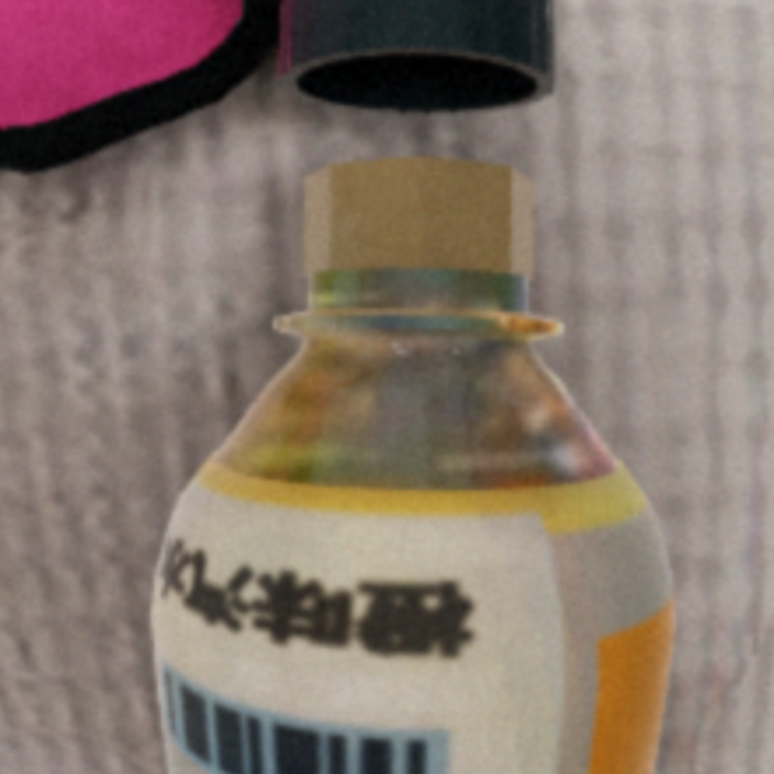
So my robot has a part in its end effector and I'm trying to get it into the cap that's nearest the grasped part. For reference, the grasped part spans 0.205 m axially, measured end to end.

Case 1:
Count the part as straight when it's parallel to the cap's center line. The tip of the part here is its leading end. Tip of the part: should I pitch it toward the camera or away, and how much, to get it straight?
Toward, 2°

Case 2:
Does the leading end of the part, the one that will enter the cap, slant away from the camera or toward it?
away
